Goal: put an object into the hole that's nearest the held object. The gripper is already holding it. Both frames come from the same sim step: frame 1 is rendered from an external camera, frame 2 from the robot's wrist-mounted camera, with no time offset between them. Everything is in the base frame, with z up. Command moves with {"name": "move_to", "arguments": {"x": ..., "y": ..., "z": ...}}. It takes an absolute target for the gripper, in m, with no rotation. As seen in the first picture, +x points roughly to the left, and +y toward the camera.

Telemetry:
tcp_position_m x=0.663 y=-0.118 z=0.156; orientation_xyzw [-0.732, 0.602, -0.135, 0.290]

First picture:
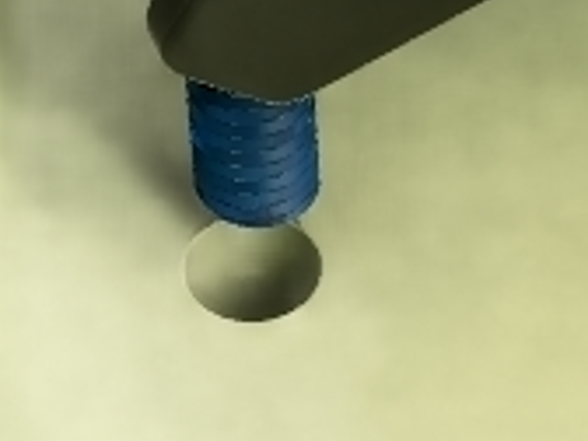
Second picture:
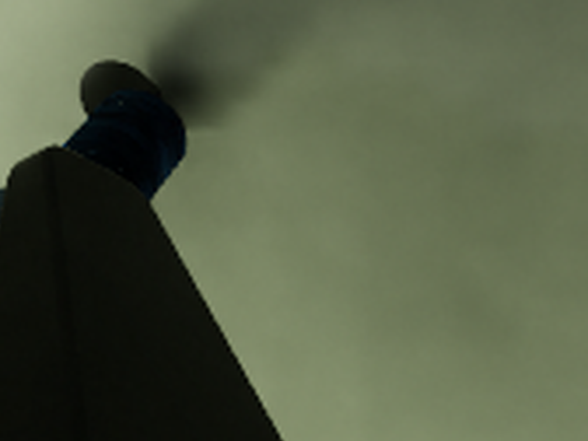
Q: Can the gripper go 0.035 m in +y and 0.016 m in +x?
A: {"name": "move_to", "arguments": {"x": 0.679, "y": -0.083, "z": 0.156}}
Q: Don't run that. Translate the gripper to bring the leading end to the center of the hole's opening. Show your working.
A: Now at x=0.663 y=-0.118 z=0.156
Move by x=0.001 y=0.004 z=-0.003
x: 0.663 + 0.001 = 0.664
y: -0.118 + 0.004 = -0.114
z: 0.156 - 0.003 = 0.153
Answer: {"name": "move_to", "arguments": {"x": 0.664, "y": -0.114, "z": 0.153}}
